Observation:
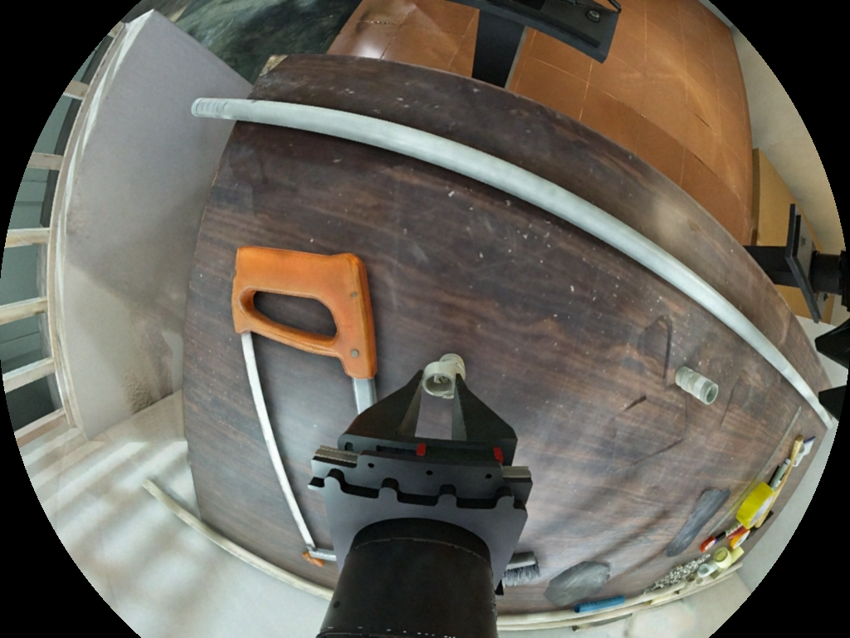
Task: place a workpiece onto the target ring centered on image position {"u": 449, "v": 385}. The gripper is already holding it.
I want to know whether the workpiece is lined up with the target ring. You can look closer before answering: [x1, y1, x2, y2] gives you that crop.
[390, 320, 500, 430]
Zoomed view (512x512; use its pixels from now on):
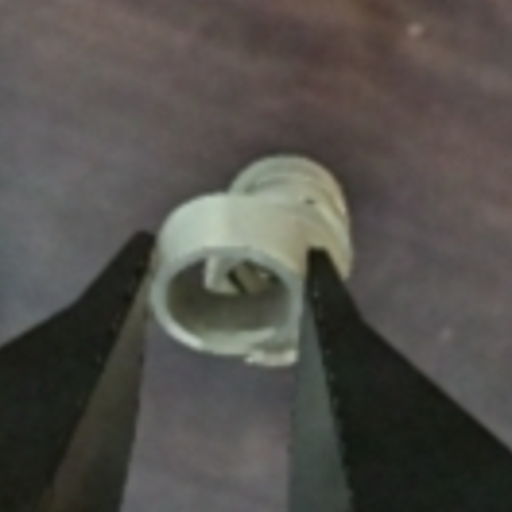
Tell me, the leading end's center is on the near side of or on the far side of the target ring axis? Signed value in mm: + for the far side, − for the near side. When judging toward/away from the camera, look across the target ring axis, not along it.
-12
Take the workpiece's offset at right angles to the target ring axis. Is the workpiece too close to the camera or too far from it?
Too close
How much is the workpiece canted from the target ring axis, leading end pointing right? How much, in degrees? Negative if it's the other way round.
+3
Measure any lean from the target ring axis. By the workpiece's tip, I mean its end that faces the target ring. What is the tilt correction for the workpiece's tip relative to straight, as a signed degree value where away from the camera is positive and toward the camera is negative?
+22°
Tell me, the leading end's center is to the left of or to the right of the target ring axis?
Left
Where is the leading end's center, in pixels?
(233,250)
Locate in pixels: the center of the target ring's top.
(275,302)
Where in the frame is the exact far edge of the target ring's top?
(274,365)
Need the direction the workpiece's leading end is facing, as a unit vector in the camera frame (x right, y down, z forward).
[0.10, -0.53, 0.84]
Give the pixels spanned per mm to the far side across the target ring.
6.1
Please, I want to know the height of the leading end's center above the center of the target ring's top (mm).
10
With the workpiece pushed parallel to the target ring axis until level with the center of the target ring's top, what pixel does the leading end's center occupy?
(234,225)
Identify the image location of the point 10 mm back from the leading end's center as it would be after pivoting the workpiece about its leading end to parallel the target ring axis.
(232,277)
